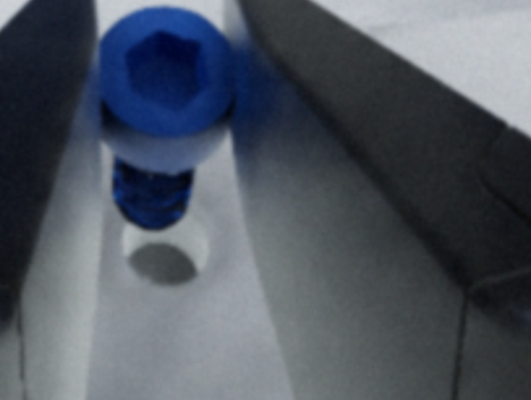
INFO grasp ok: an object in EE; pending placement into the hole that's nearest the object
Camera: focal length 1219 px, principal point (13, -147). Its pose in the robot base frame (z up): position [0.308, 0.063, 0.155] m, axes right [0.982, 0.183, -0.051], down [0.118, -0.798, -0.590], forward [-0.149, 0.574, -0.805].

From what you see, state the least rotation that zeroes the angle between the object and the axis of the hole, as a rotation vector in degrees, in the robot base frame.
[1, 0, 0]

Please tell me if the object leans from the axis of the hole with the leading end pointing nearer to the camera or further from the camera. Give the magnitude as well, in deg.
nearer, 1°

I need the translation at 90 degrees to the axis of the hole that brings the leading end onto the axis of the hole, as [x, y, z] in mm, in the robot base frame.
[2.1, -2.0, 0.0]

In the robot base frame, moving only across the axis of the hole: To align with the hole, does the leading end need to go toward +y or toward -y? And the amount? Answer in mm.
-y, 2.0 mm

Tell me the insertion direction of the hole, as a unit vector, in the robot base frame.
[0.00, 0.00, -1.00]

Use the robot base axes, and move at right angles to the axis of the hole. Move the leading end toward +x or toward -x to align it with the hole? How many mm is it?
+x, 2.1 mm

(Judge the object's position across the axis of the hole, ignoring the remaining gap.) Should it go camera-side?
Yes.

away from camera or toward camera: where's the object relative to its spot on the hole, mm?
away from camera, 2.0 mm

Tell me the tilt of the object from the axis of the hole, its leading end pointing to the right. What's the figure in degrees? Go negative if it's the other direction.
0

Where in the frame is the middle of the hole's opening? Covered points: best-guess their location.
(166, 241)

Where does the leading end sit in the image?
(151, 192)

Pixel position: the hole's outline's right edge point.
(208, 249)

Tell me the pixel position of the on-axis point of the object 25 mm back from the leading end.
(164, 83)

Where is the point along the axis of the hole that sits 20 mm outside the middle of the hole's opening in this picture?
(176, 170)

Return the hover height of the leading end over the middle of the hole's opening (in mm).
8.1 mm

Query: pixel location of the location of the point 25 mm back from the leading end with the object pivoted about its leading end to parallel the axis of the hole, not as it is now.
(162, 85)

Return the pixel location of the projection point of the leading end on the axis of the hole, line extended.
(170, 215)

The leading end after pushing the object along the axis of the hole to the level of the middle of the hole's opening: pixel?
(148, 220)
